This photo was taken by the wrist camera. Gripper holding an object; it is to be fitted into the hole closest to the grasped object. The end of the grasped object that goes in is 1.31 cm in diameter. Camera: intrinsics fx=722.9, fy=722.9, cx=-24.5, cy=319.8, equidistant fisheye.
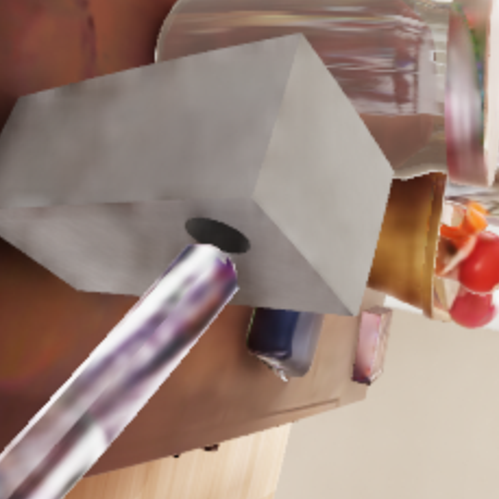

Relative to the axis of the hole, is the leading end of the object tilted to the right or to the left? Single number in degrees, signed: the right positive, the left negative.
18

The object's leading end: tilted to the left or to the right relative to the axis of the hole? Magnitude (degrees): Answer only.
18° right

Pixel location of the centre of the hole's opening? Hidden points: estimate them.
[217, 236]

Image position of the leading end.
[218, 258]

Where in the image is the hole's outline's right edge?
[250, 248]

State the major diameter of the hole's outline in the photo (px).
70

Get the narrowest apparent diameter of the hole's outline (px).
28

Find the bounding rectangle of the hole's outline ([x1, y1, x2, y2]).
[184, 217, 250, 253]

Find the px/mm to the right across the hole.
5.1

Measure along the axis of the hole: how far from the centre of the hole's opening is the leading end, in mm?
4 mm

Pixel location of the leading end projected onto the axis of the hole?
[210, 255]

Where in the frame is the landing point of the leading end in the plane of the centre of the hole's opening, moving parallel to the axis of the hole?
[225, 239]
